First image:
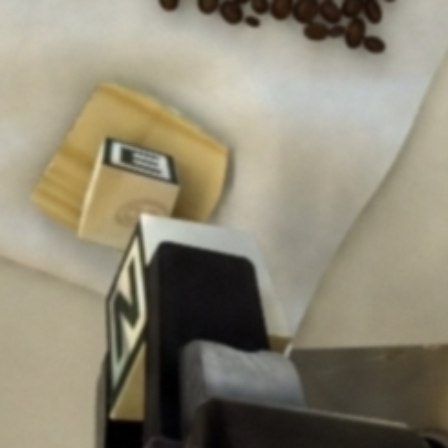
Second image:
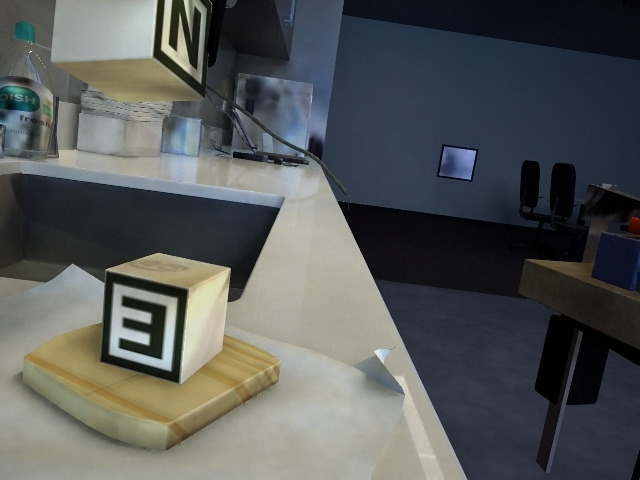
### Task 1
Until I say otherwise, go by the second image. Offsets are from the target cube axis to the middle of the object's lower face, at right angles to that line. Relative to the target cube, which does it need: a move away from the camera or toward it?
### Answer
away

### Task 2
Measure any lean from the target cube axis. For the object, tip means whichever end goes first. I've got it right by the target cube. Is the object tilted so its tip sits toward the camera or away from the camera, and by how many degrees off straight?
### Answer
Tip toward the camera, 16°

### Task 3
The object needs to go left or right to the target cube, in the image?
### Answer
Right

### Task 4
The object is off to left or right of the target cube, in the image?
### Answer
Left

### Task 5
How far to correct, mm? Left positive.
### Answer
-15.0 mm
